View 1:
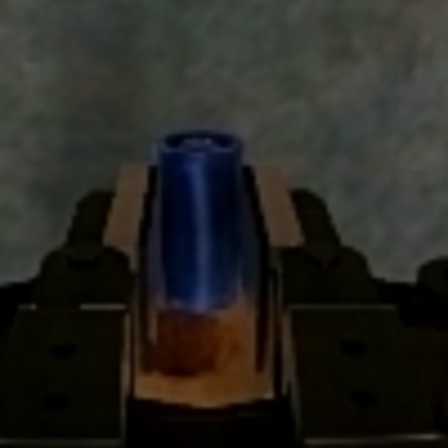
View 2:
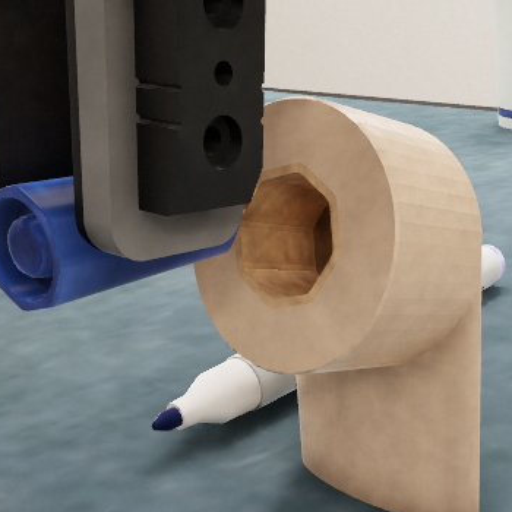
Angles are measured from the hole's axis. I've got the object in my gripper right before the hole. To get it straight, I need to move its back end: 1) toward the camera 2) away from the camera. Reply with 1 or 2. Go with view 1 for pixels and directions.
1

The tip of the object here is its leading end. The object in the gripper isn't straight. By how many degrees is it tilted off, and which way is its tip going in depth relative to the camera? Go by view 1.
14°, tip toward the camera

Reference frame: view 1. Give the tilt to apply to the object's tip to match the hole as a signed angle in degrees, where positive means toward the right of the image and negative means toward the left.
-4°

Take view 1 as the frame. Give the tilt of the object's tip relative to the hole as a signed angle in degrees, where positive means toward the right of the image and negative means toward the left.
+4°

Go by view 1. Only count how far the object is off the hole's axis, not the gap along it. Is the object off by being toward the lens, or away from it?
Toward the lens, 2.6 mm.

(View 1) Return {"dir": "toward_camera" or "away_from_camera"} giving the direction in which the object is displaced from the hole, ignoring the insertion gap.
{"dir": "toward_camera"}

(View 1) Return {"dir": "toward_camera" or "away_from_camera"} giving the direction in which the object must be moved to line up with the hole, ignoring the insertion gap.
{"dir": "away_from_camera"}

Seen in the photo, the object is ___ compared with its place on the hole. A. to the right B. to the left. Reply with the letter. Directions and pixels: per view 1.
A

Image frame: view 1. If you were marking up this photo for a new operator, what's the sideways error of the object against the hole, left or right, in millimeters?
Right, 3.3 mm
